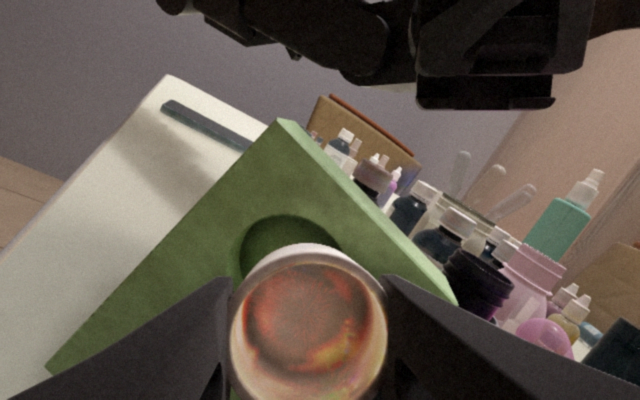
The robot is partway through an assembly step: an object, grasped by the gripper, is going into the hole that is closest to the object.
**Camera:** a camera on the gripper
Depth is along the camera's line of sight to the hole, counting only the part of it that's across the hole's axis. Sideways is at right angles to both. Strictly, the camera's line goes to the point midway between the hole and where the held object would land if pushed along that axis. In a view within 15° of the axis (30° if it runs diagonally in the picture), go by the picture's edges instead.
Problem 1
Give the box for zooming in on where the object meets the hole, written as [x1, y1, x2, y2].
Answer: [100, 40, 460, 400]
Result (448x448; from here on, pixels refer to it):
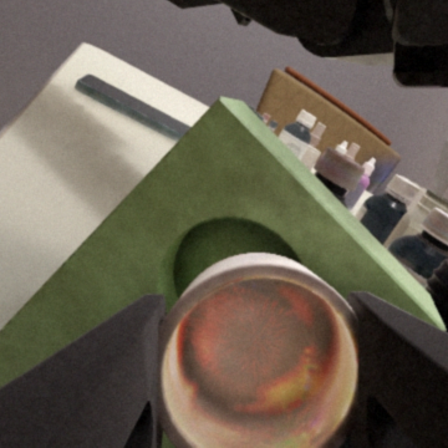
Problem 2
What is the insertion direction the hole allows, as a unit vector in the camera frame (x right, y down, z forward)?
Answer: [0.15, -0.15, 0.98]
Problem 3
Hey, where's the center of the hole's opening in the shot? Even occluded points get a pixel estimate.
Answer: [231, 293]
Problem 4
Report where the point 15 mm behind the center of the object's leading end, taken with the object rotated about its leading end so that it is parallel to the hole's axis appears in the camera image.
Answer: [235, 382]
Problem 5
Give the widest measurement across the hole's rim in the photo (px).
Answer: 156 px
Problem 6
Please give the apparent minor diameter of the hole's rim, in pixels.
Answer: 145 px
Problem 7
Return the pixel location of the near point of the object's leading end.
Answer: [295, 260]
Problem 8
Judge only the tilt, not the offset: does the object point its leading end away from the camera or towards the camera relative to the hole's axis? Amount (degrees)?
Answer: Away, 12 degrees
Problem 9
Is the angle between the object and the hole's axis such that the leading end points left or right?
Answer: Left
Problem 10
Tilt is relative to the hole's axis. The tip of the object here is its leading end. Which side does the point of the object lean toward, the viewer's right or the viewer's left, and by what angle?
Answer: The viewer's left, 9°
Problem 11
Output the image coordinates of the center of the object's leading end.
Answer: [256, 335]
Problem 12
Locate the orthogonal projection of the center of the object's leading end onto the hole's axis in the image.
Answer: [207, 328]
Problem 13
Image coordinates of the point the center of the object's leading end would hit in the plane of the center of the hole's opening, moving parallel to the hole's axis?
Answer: [272, 299]
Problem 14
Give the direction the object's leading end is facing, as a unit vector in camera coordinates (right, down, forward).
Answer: [-0.08, -0.05, 1.00]
